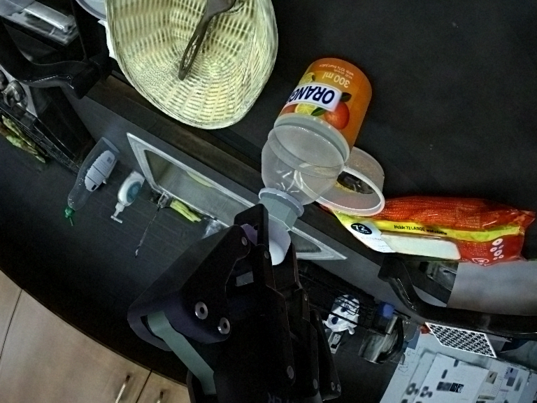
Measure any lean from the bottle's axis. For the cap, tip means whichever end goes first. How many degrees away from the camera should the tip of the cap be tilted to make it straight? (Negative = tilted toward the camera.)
-22.8°
